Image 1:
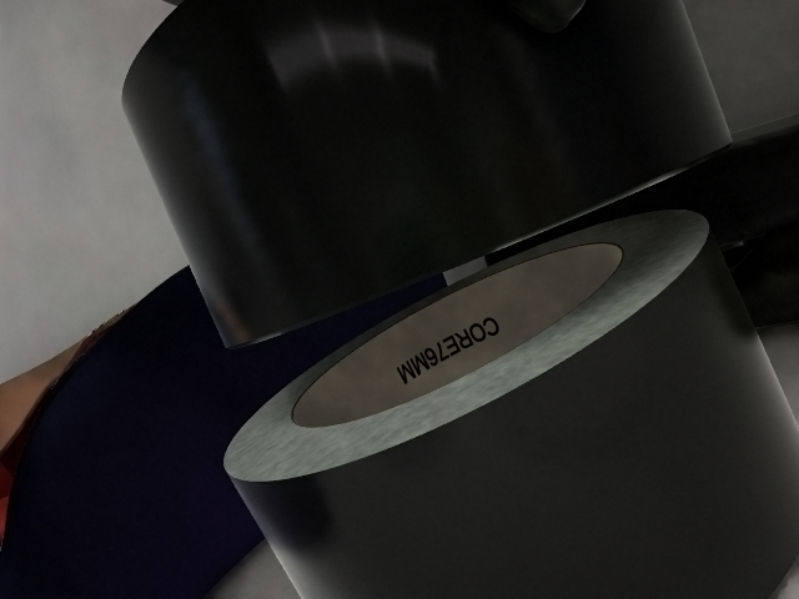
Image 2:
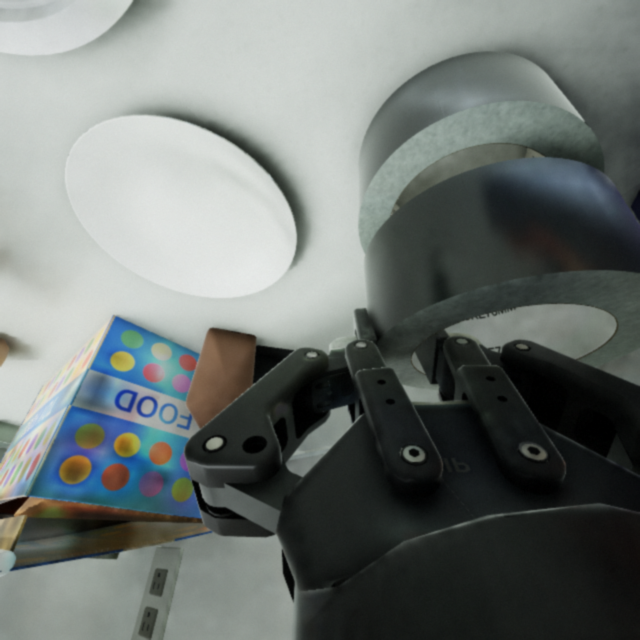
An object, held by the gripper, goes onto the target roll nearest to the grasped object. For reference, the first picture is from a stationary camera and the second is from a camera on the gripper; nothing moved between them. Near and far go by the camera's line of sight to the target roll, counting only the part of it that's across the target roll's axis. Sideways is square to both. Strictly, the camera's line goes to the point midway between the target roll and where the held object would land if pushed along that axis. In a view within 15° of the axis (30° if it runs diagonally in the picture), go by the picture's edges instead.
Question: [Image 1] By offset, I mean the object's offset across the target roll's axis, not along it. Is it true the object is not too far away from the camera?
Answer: No

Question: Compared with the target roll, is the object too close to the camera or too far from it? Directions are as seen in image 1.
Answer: Too far

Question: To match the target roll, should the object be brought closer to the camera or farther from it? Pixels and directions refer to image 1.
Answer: Closer

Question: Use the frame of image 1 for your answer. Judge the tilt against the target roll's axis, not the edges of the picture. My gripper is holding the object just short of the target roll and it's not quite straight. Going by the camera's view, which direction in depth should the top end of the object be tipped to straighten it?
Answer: Toward the camera

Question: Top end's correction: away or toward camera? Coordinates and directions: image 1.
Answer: toward

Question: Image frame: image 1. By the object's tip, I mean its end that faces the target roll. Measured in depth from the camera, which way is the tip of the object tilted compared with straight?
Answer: Toward the camera

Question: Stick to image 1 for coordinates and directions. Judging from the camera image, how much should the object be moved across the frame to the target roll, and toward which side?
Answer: 10.6 mm toward the left

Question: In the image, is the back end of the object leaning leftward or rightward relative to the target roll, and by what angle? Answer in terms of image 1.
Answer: Rightward, 5°

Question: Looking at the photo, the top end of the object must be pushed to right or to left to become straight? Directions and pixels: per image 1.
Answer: left
